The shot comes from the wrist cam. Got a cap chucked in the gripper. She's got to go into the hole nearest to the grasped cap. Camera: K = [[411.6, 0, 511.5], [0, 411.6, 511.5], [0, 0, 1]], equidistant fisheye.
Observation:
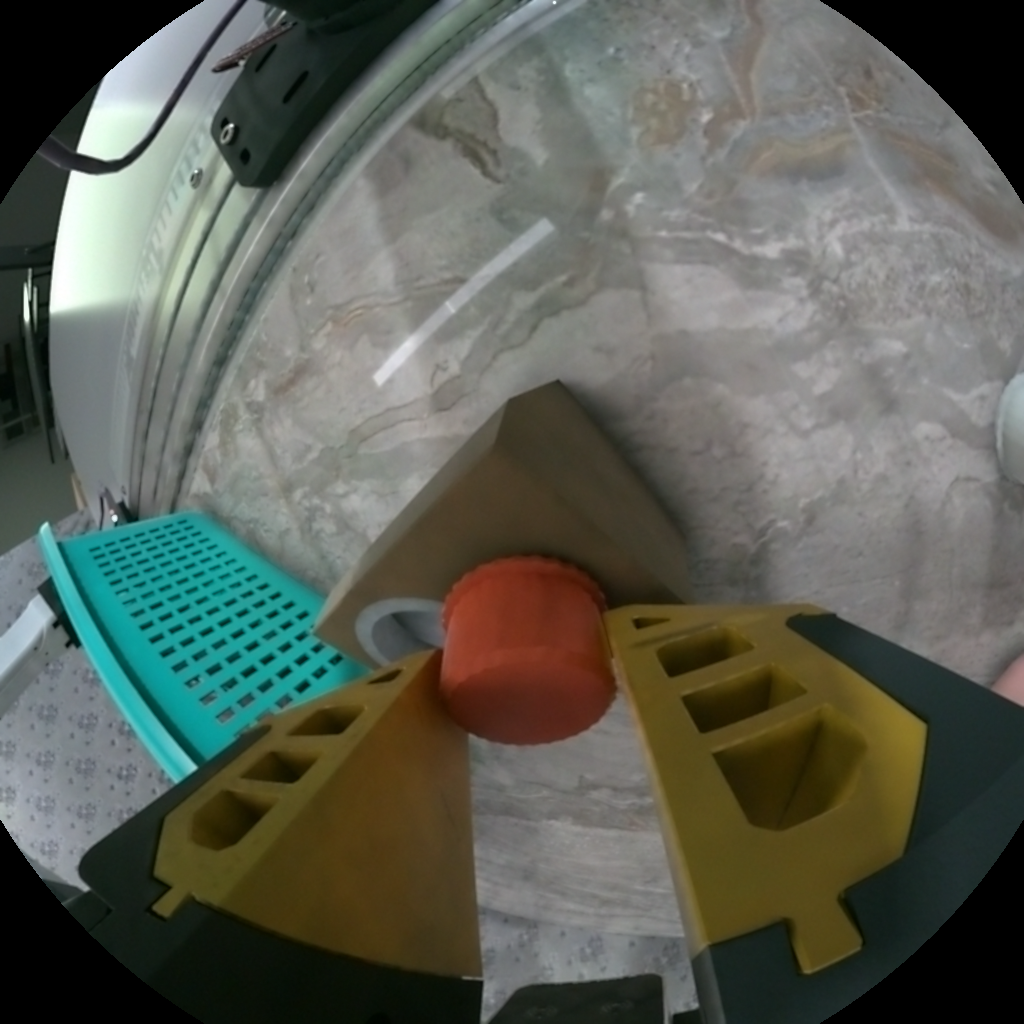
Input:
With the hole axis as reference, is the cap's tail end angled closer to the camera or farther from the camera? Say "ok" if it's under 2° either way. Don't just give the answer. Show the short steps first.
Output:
If it were straight, the cap would be seen about 54° from end-on
It's seen about 46° from end-on
Its tail end leans 54 - 46 = 8° closer to the camera, so its leading end points farther from the camera
=> closer
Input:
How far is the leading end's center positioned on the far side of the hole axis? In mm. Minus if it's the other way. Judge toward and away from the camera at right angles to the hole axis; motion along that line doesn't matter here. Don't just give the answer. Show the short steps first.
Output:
Leading end at (524, 621), hole at (436, 653)
Gap along the axis ≈ 4.3 mm
Pushed straight in, it lands at (526, 604)
Its miss has a component of 65.3 px closer to the camera
Scale that way ≈ 2.38 px/mm
Offset = 65.3 / 2.38 = 27.4 mm
=> -27.4
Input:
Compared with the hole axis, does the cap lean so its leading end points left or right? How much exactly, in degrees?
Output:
left, 6°
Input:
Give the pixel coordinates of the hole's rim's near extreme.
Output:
(439, 613)
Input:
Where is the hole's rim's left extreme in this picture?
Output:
(371, 636)
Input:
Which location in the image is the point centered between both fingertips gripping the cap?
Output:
(528, 639)
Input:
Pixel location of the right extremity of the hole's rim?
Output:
(504, 667)
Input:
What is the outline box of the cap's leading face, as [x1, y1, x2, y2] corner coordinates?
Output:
[442, 555, 605, 670]
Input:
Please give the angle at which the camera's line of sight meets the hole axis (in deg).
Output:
60°
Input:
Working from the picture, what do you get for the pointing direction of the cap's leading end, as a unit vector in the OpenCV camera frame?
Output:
[-0.01, -0.51, 0.86]
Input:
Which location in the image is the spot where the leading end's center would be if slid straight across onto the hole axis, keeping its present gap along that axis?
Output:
(433, 667)
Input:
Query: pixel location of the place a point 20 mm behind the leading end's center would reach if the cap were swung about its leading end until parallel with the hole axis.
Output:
(513, 711)
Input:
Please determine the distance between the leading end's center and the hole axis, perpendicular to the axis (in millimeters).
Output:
32.8 mm
